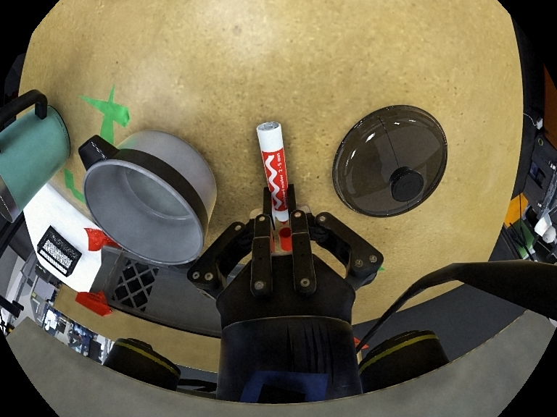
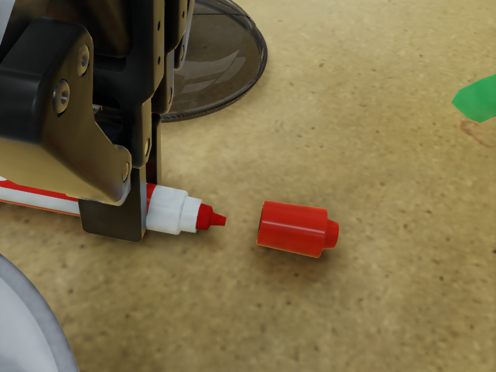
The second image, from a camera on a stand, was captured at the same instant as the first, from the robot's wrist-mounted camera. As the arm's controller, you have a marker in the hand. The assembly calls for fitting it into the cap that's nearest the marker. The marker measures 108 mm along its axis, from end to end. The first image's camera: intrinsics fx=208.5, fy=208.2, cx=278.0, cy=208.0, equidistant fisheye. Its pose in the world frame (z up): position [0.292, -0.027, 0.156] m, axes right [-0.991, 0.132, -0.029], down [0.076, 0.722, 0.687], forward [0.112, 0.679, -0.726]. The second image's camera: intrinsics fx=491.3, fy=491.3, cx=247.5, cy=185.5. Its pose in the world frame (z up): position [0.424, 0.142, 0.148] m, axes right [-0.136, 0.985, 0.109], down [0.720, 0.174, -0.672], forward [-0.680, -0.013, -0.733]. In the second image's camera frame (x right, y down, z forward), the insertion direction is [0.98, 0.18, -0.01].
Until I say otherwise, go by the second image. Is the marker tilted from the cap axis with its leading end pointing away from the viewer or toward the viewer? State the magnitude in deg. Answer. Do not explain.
1 deg away

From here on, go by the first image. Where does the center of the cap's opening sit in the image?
(286, 232)

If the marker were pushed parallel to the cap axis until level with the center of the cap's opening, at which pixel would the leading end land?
(285, 231)

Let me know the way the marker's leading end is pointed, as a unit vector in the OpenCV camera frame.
[0.13, 0.71, 0.70]

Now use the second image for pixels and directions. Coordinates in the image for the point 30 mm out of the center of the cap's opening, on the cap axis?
(178, 207)

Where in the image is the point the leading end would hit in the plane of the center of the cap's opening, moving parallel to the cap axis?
(259, 227)

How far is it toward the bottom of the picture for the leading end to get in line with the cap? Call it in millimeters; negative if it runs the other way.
-2

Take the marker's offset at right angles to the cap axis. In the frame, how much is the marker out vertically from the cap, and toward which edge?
2 mm, toward the bottom edge

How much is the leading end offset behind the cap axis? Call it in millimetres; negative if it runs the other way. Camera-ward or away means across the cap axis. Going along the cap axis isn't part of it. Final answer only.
+2

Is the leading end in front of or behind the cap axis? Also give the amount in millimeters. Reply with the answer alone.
2 mm behind

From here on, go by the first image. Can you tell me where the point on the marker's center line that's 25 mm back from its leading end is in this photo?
(281, 206)

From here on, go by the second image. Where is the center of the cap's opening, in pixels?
(260, 222)

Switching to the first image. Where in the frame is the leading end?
(284, 223)

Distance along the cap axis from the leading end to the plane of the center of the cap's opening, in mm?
12 mm

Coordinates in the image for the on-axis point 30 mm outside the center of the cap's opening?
(282, 213)

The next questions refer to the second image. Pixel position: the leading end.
(225, 221)

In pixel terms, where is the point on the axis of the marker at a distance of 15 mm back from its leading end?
(185, 213)
